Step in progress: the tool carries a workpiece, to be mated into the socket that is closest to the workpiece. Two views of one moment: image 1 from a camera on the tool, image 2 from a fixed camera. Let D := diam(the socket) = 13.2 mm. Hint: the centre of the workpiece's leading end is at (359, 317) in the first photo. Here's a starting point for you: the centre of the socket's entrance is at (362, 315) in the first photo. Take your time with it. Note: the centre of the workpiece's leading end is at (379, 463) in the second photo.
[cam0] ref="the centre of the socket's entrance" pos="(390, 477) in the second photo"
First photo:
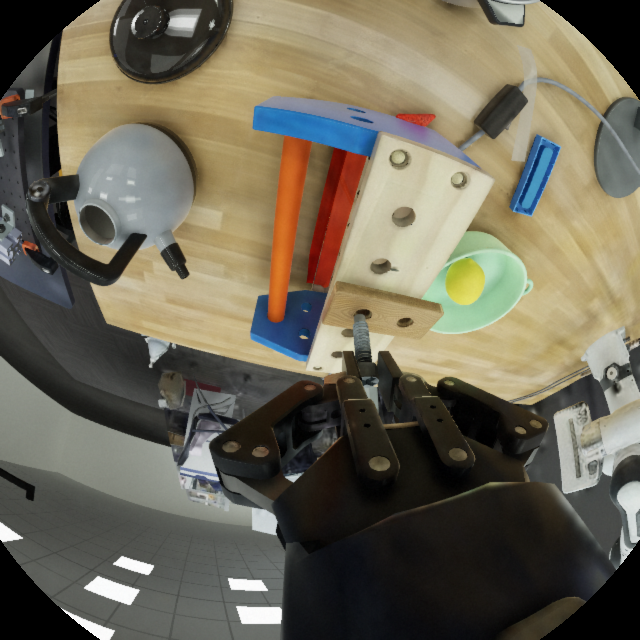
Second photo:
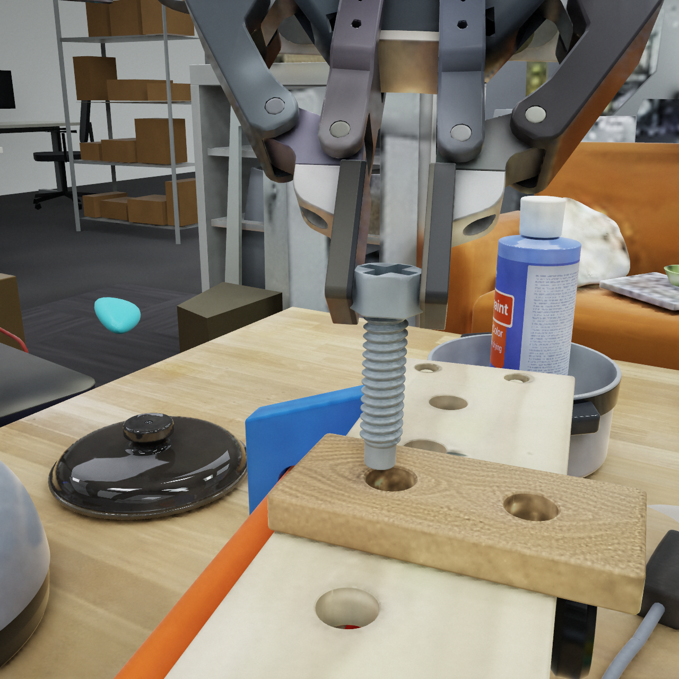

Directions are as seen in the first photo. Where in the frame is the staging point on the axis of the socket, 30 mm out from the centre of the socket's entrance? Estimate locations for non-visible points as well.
(365, 350)

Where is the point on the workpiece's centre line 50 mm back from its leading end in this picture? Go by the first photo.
(365, 379)

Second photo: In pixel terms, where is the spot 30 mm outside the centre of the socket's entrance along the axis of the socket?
(393, 371)

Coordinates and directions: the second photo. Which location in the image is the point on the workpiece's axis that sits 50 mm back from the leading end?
(387, 278)

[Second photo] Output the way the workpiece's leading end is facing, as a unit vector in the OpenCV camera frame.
[-0.02, 0.96, 0.29]

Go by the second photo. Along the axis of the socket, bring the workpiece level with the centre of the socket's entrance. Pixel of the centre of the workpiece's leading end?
(379, 474)

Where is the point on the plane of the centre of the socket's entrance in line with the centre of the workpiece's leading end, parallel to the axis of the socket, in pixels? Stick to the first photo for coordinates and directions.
(359, 313)

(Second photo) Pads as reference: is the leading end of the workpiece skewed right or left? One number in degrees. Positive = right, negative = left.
0

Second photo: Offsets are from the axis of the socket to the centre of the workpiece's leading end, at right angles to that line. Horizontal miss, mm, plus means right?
-3 mm

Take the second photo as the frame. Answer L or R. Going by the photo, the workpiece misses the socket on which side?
L

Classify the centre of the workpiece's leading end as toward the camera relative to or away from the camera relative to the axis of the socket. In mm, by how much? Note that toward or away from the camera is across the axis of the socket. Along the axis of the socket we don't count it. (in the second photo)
Away, 2 mm

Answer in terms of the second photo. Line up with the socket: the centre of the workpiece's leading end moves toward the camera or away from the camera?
Toward

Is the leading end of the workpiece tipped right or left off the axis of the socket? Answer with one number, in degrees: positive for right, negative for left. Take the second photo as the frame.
-1
